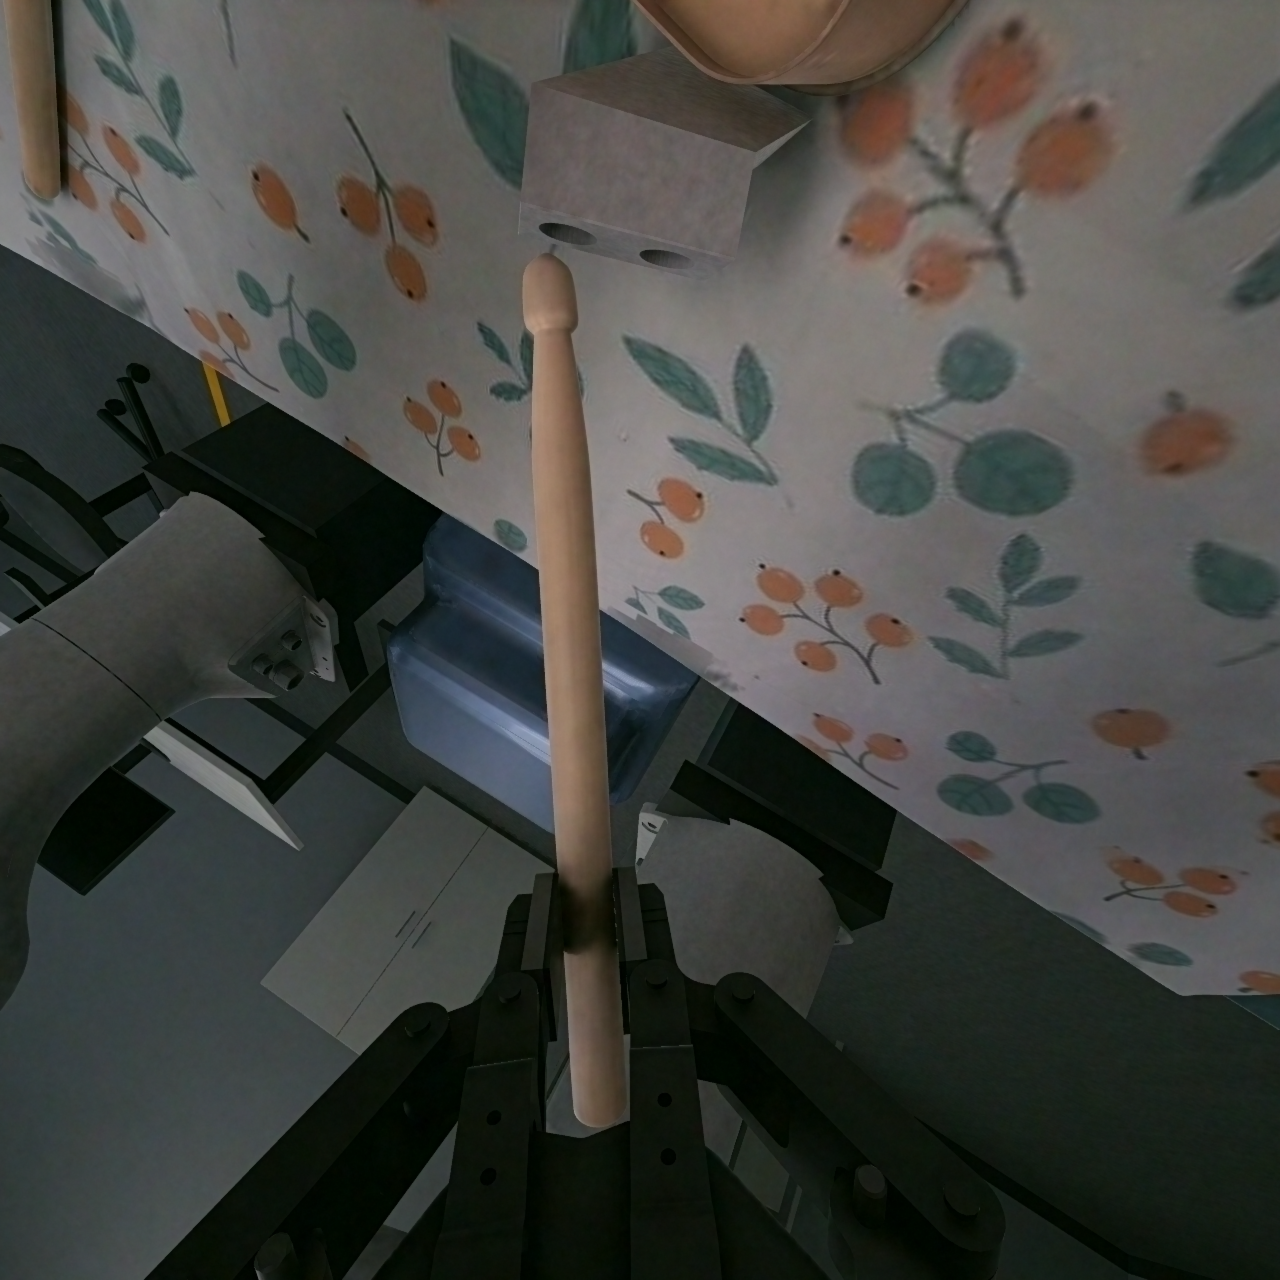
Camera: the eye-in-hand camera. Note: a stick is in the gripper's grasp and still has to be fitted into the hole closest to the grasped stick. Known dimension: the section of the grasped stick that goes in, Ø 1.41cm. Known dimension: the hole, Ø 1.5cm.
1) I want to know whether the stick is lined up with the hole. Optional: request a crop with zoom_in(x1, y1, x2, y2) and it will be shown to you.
zoom_in(450, 180, 760, 490)
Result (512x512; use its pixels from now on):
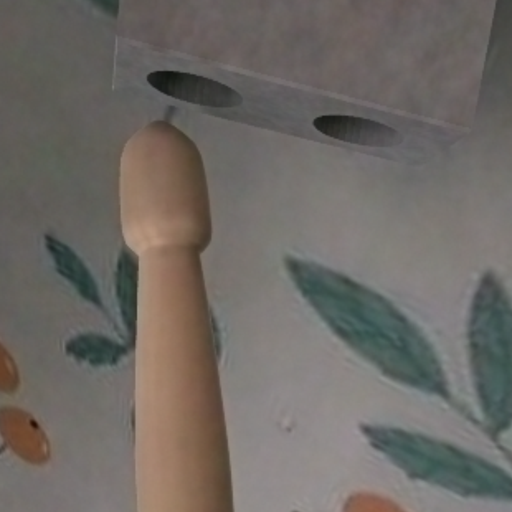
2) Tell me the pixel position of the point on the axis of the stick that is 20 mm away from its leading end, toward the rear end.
(167, 259)
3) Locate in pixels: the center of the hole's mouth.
(195, 89)
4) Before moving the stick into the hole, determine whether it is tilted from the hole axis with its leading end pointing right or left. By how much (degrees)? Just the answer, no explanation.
left, 10 degrees
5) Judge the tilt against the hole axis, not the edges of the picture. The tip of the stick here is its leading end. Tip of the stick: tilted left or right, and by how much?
Left by 10°
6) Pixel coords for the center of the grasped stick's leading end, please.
(159, 124)
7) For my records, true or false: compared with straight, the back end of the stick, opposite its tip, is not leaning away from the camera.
True
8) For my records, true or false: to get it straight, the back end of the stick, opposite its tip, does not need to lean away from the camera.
False
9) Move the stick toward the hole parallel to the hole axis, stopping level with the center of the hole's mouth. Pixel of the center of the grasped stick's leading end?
(163, 83)
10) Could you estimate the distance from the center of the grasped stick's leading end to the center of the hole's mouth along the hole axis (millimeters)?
5.6 mm
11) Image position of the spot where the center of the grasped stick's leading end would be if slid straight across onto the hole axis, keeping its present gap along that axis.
(190, 130)
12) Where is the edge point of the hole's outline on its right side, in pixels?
(243, 101)
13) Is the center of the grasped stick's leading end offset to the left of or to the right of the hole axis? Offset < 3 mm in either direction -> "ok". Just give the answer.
left
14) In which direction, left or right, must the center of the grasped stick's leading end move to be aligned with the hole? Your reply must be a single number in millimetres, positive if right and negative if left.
4.8
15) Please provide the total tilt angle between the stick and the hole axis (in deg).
17 degrees
